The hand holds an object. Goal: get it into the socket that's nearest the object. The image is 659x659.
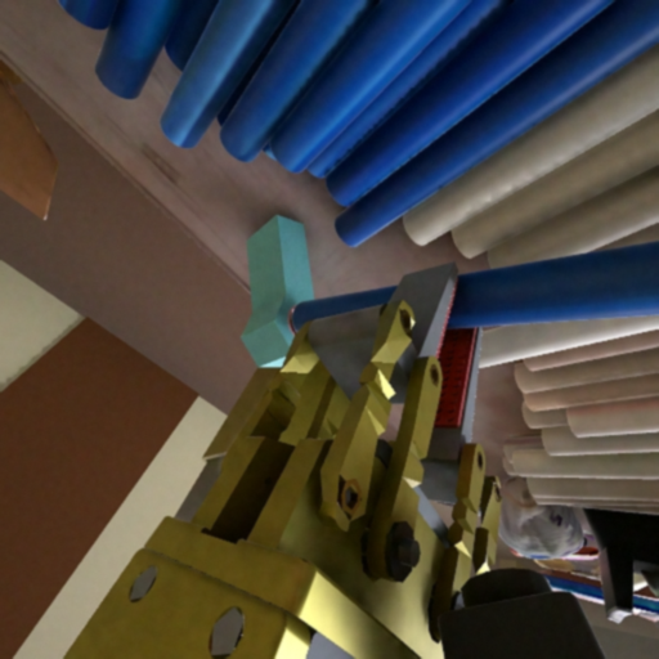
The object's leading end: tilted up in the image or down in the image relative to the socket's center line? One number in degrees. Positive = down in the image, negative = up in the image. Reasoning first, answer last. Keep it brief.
Leading end at (305, 319)
50 mm back along its center line: (369, 312)
If it were straight, that would be at (364, 291)
The difference has a component of 20.5 px down in the image
At about 1.9 px/mm, that's 20.5 / 1.9 = 10.8 mm
Its back end leans asin(10.8 / 50) = 12° that way, so its leading end points up in the image
So: -12
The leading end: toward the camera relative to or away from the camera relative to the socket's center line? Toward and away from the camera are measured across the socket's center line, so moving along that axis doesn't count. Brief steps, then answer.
Leading end at (305, 319), socket at (304, 323)
Gap along the axis ≈ 9.8 mm
Pushed straight in, it lands at (295, 324)
Its miss has a component of 8.2 px toward the camera
Scale that way ≈ 1.13 px/mm
Offset = 8.2 / 1.13 = 7.3 mm
So: toward
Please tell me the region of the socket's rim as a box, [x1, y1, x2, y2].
[289, 306, 317, 340]
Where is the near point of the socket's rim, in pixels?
(291, 329)
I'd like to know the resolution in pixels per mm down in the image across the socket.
1.5
